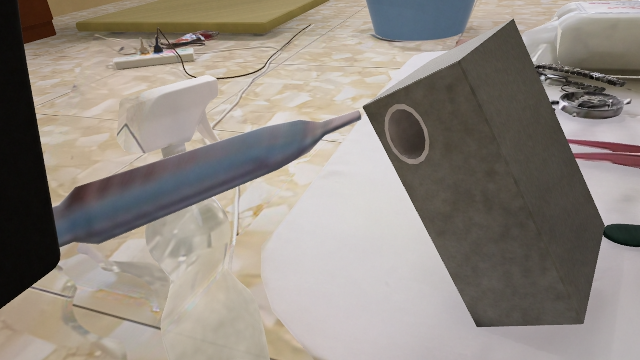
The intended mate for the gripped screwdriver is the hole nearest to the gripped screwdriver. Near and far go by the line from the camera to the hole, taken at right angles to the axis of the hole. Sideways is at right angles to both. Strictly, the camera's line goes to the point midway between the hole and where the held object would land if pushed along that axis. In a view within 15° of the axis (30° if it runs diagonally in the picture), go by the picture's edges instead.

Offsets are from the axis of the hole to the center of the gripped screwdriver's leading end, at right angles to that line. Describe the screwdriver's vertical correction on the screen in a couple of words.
Move it down
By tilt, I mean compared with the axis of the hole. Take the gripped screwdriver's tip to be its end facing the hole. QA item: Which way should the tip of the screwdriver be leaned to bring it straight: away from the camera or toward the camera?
The tip should be leaned 3° away from the camera.
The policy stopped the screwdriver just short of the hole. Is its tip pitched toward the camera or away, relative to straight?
Its tip is pitched toward the camera.
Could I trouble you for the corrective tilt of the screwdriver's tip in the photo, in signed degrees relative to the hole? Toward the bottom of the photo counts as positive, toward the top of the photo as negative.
-10°
